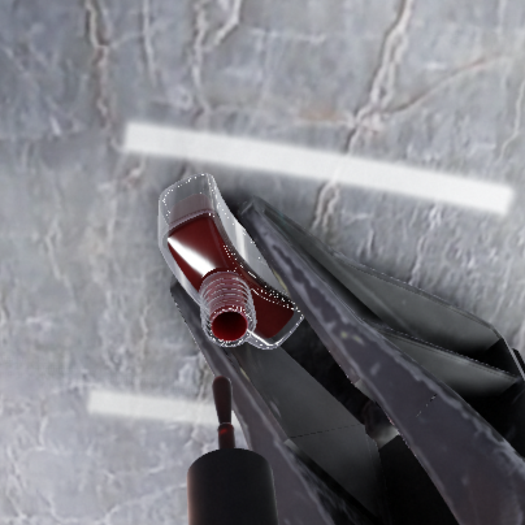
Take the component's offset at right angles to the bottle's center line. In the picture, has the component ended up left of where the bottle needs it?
Yes

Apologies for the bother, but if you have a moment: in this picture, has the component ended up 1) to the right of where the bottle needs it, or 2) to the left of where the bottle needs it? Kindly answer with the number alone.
2

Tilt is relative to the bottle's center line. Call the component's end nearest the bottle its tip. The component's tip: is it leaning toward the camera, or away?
toward

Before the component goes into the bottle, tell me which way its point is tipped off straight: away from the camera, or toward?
Toward
